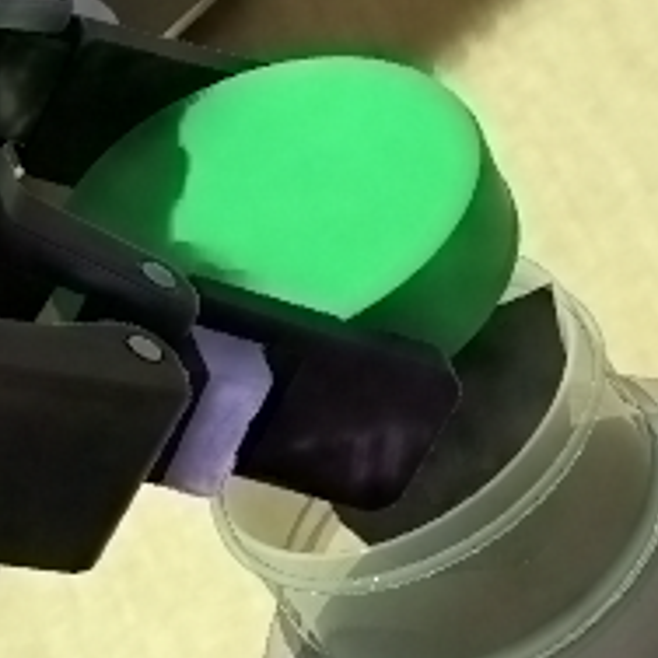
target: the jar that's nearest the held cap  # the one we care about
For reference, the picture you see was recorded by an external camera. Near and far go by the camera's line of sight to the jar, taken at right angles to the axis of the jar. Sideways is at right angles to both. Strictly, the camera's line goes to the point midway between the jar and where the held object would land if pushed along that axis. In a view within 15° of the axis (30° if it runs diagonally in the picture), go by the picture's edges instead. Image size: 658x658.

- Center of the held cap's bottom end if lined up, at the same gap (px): x=364, y=364
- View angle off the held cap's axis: 53°
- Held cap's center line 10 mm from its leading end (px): x=270, y=224
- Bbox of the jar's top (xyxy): [205, 245, 576, 560]
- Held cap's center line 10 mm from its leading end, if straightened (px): x=259, y=230
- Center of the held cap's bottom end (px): x=295, y=283

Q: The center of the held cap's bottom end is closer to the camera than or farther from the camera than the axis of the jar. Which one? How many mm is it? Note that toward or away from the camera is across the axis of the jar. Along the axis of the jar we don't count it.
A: Farther, 21.9 mm

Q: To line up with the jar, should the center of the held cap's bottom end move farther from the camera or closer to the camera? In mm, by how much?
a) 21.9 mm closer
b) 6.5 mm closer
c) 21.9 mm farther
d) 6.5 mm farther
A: a
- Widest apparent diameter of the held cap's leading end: 466 px
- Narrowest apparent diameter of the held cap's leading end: 282 px

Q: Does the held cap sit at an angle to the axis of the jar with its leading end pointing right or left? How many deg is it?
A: Left, 9°

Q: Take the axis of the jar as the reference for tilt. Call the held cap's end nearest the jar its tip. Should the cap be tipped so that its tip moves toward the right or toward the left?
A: Its tip should move toward the right.
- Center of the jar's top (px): x=388, y=399
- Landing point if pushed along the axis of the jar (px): x=318, y=318
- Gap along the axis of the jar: 6.7 mm
